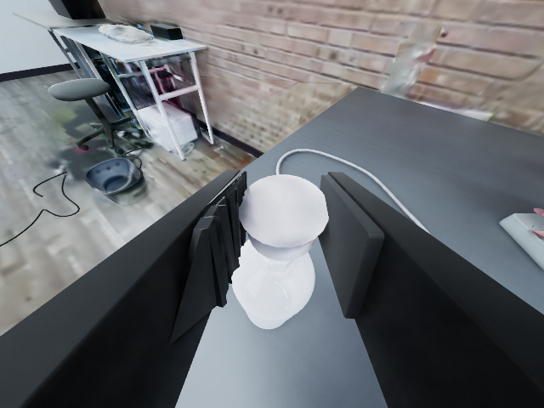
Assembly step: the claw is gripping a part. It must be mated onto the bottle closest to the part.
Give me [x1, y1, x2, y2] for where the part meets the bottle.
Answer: [210, 160, 350, 300]
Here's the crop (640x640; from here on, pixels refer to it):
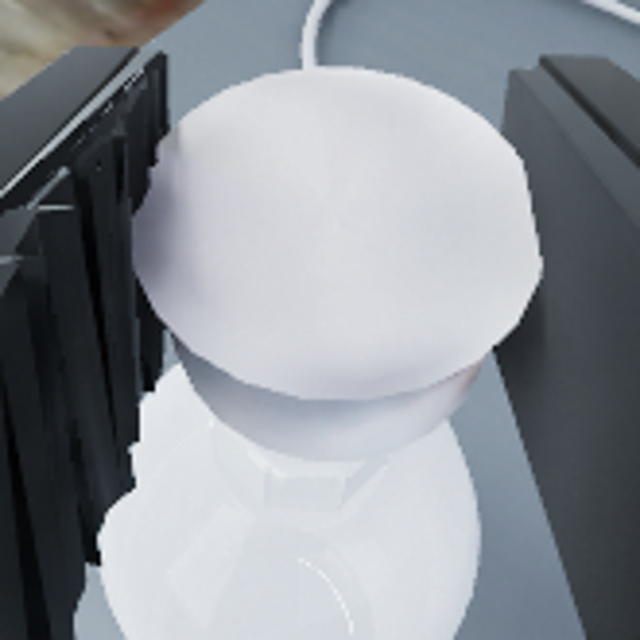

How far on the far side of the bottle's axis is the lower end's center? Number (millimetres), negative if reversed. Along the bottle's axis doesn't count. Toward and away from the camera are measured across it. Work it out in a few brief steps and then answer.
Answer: Lower end at (328, 307), bottle at (308, 385)
Gap along the axis ≈ 29.5 mm
Pushed straight on, it lands at (308, 424)
Its miss has a component of 38.5 px toward the camera
Scale that way ≈ 7.11 px/mm
Offset = 38.5 / 7.11 = 5.4 mm
Answer: -5.4

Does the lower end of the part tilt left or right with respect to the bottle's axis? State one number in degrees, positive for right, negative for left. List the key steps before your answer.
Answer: Lower end at (328, 307)
10 mm back along its center line: (332, 251)
If it were straight, that would be at (338, 250)
The difference has a component of 6.4 px left
At about 11.07 px/mm, that's 6.4 / 11.07 = 0.6 mm
Its tail end leans asin(0.6 / 10) = 3° that way, so its lower end points right
Answer: 3
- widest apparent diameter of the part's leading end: 317 px
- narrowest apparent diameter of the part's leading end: 275 px
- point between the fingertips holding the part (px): (331, 189)
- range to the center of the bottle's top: 10.8 cm
